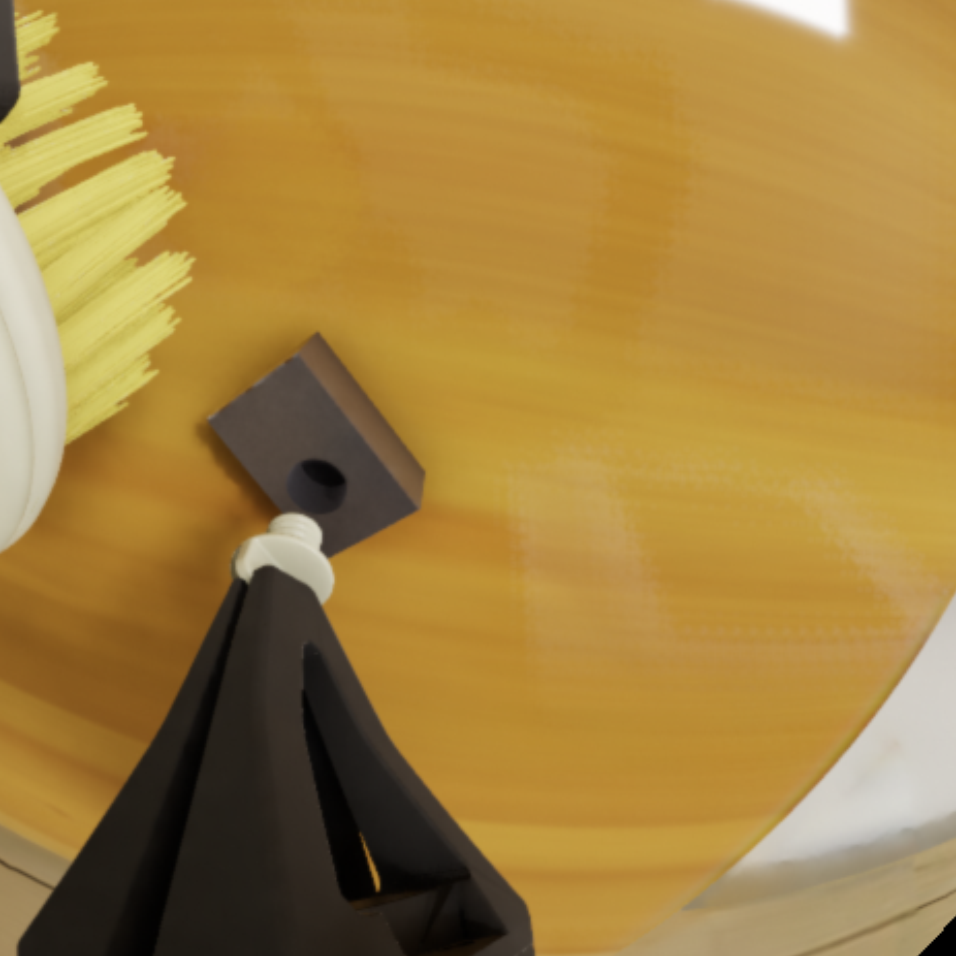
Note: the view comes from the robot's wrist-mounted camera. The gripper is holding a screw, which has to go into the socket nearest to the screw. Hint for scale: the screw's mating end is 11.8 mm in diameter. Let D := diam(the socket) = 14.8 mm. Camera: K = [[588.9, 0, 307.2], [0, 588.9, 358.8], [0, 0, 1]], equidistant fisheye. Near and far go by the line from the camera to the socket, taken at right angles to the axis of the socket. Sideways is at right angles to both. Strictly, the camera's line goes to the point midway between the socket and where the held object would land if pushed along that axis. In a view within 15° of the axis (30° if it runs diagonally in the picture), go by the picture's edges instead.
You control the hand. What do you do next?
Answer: Swing the screw's back end 5° to the left, pivoting on its leading end. Shift the screw 1.8 mm toward the viewer. Then slide it straight in.
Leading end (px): (296, 531)
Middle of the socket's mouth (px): (316, 487)
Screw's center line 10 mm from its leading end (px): (287, 560)
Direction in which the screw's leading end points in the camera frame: [0.16, -0.32, 0.93]
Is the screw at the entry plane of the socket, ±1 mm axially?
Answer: No
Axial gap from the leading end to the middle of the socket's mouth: 17.0 mm
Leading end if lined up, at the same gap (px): (298, 525)
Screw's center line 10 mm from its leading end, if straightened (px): (283, 558)
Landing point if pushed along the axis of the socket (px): (314, 493)
